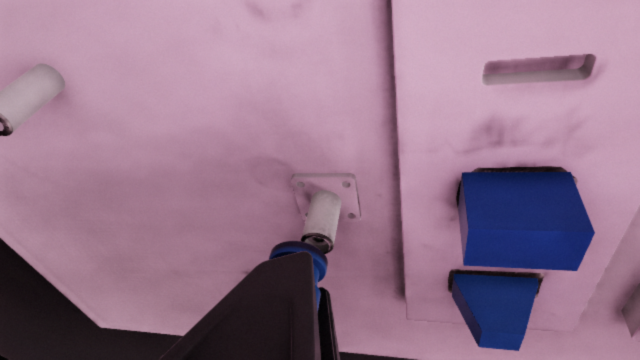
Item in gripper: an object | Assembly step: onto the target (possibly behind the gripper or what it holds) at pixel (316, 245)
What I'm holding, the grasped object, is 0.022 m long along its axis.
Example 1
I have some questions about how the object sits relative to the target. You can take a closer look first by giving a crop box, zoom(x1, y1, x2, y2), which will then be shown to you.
zoom(240, 220, 350, 330)
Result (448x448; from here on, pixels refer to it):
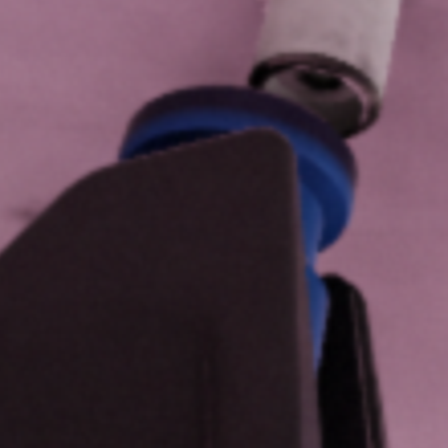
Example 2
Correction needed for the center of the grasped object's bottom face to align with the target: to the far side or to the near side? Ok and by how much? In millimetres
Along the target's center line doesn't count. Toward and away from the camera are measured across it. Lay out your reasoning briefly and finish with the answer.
Leading end at [241, 154], target at [312, 102]
Gap along the axis ≈ 3.5 mm
Pushed straight on, it lands at [253, 107]
Its miss has a component of 19.0 px to the far side
Scale that way ≈ 9.51 px/mm
Offset = 19.0 / 9.51 = 2.0 mm
=> near side, 2.0 mm
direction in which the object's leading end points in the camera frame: [0.14, -0.68, 0.72]
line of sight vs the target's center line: 54°
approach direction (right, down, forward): [0.17, -0.69, 0.70]
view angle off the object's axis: 55°
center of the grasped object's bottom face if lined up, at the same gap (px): [302, 149]
